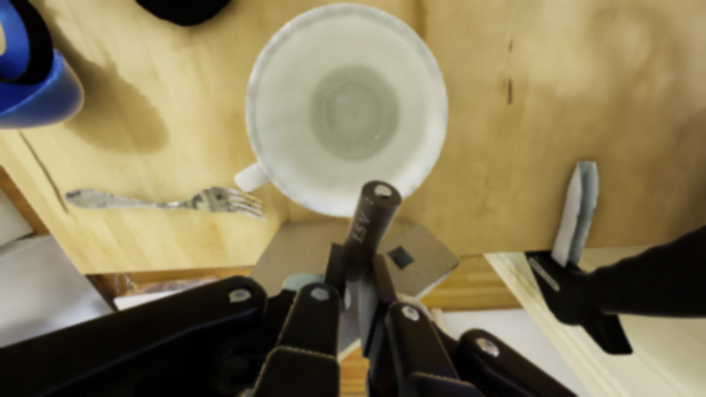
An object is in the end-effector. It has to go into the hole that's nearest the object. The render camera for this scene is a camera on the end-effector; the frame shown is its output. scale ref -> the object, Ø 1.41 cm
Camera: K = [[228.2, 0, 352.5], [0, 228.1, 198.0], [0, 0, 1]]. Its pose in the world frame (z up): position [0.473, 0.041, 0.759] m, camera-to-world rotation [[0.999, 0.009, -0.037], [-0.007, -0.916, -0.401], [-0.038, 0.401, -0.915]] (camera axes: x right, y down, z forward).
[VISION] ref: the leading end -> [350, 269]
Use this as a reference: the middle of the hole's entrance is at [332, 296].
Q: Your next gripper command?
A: Move the object 4 mm to the left and 7 mm nearer to the camera. Then slide it straight in.
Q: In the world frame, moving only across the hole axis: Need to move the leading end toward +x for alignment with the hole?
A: no
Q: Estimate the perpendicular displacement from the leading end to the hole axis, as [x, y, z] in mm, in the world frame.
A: [-5.5, -0.6, 5.8]
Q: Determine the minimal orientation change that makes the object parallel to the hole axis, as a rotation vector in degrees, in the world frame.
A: [0, 0, 1]
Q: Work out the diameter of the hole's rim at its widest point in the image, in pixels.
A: 37
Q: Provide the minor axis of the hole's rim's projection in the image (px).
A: 35
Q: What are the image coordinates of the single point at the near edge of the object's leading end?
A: [346, 282]
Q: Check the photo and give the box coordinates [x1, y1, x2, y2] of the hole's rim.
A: [314, 280, 350, 315]
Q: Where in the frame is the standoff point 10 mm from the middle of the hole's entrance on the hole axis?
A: [335, 287]
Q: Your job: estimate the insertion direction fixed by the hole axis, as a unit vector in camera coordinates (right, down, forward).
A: [-0.20, 0.73, 0.66]
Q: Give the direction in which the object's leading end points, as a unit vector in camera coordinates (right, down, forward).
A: [-0.22, 0.72, 0.65]
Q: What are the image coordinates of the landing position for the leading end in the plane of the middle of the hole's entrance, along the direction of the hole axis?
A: [344, 287]
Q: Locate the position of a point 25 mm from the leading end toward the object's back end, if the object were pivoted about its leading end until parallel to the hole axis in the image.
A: [362, 237]
